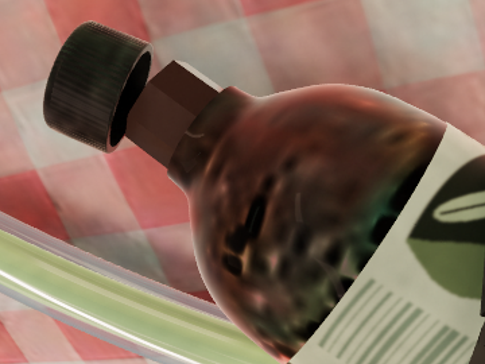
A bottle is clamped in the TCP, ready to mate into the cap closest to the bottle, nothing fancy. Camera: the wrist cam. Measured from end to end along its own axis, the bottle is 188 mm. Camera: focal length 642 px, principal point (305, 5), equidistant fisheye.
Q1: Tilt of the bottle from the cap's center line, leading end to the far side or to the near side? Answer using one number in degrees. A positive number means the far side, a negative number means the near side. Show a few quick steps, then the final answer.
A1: If it were straight, the bottle would be seen about 81° from end-on
It's seen about 71° from end-on
Its rear end leans 81 - 71 = 10° to the near side, so its leading end points to the far side
Final answer: 10

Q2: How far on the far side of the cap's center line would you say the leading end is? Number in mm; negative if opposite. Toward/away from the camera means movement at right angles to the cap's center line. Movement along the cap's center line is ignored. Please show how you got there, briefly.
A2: Leading end at (155, 98), cap at (130, 99)
Gap along the axis ≈ 5.7 mm
Pushed straight in, it lands at (134, 90)
Its miss has a component of 0.2 px to the far side
Scale that way ≈ 0.81 px/mm
Offset = 0.2 / 0.81 = 0.2 mm
Final answer: 0.2

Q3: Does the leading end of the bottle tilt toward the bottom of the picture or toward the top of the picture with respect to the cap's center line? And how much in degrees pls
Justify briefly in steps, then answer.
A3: Leading end at (155, 98)
50 mm back along its center line: (330, 221)
If it were straight, that would be at (352, 171)
The difference has a component of 53.2 px toward the bottom of the picture
At about 4.27 px/mm, that's 53.2 / 4.27 = 12.5 mm
Its rear end leans asin(12.5 / 50) = 14° that way, so its leading end points toward the top of the picture
Final answer: Up, 14°

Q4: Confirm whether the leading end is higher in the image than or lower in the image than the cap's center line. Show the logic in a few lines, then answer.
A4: Leading end at (155, 98), cap at (130, 99)
Gap along the axis ≈ 5.7 mm
Pushed straight in, it lands at (134, 90)
Its miss has a component of 9.8 px toward the top of the picture
Scale that way ≈ 4.14 px/mm
Offset = 9.8 / 4.14 = 2.4 mm
Final answer: Higher
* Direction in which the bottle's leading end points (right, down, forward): [-0.82, -0.52, 0.22]
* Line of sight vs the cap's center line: 79°
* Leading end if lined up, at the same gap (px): (152, 107)
